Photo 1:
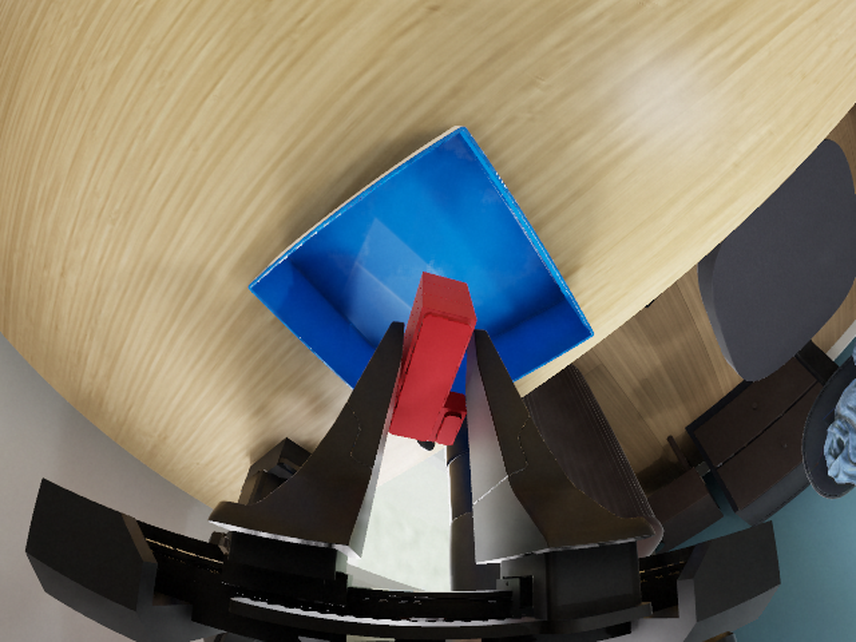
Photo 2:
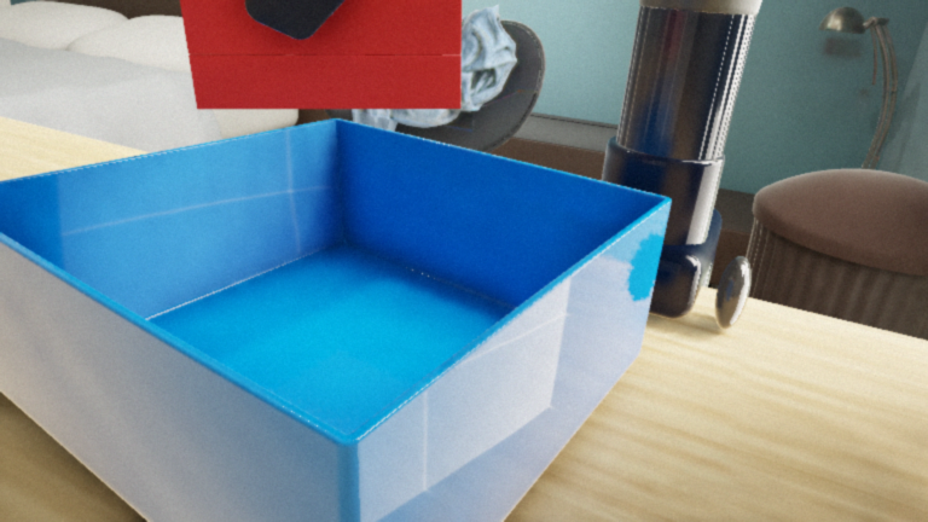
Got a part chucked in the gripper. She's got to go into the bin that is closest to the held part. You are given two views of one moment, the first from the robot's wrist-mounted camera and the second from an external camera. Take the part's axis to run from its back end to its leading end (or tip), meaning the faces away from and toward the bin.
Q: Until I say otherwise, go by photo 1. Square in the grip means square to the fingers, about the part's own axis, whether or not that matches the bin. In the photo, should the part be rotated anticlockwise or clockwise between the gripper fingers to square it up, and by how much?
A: It should be rotated 9° anticlockwise between the fingers.
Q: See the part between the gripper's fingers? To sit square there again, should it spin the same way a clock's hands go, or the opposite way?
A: It should spin the opposite way to a clock's hands, by 9°.
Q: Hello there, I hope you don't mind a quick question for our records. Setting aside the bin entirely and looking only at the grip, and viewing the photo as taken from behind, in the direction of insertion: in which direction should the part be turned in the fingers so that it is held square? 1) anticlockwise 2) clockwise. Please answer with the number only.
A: 1
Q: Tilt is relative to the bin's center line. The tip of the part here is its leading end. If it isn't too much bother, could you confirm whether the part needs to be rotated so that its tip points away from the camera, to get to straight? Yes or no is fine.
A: No
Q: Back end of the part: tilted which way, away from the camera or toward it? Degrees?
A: Toward the camera, 3°
